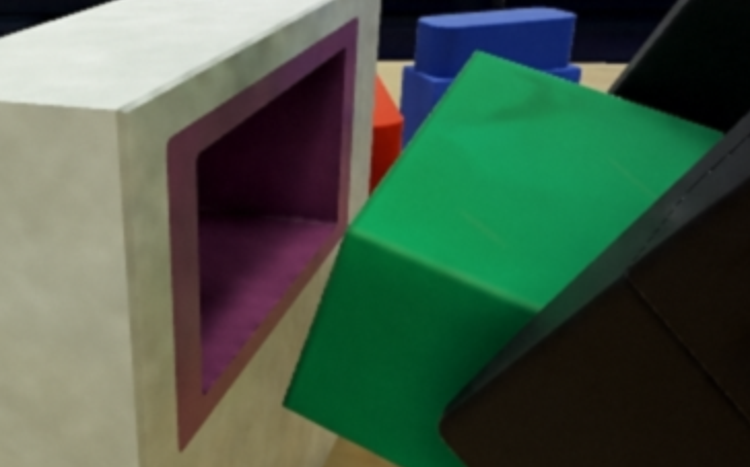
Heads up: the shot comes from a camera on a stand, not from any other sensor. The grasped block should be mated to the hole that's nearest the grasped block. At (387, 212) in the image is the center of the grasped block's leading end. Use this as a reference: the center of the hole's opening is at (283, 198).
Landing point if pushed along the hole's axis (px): (283, 199)
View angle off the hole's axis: 73 deg
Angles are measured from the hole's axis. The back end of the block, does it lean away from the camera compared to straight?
Yes
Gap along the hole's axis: 16 mm
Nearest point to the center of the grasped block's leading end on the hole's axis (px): (387, 211)
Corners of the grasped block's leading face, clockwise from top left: (477, 47), (412, 202), (280, 409), (346, 228)
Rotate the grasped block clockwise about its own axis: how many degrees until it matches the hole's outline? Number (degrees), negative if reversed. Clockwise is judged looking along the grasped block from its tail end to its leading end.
8
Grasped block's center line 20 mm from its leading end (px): (520, 267)
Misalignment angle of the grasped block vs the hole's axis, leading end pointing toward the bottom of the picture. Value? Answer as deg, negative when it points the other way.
-16
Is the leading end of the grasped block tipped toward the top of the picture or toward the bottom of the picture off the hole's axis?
Up
